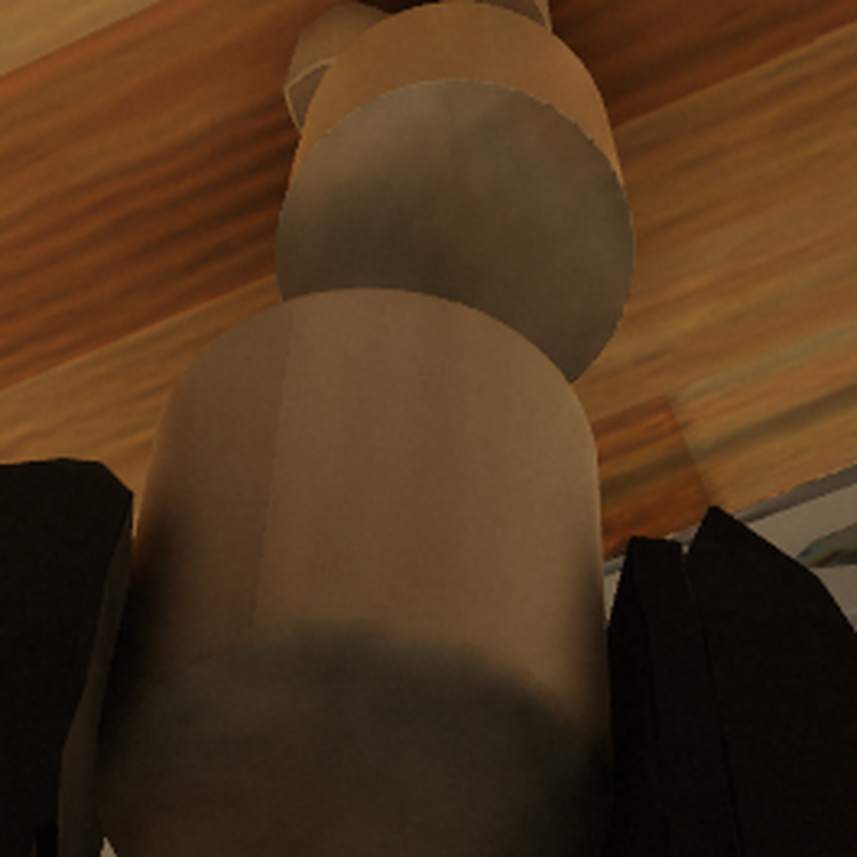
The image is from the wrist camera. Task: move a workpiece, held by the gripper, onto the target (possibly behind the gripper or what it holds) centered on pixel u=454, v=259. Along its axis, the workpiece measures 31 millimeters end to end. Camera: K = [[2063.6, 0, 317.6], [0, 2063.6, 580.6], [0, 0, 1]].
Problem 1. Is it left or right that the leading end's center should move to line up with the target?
Right
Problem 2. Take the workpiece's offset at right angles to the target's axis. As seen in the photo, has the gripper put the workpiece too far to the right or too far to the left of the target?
It has put it too far to the left.
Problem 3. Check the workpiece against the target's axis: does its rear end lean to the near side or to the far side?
Far side
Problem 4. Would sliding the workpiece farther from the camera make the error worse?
Yes
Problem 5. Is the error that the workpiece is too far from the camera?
Yes
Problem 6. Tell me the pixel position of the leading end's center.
(374, 462)
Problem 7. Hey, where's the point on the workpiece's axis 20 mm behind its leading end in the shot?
(359, 679)
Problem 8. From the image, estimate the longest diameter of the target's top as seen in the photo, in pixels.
363
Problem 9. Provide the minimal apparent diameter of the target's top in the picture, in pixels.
346
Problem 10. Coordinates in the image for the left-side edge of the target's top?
(272, 251)
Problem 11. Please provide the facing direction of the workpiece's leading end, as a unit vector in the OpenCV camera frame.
[0.07, -0.68, 0.73]
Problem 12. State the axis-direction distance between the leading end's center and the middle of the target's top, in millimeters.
33
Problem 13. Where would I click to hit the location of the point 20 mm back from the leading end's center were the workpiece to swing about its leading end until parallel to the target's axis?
(361, 602)
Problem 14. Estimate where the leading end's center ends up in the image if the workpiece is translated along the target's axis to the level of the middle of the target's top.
(390, 297)
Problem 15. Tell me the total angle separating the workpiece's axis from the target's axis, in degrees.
16
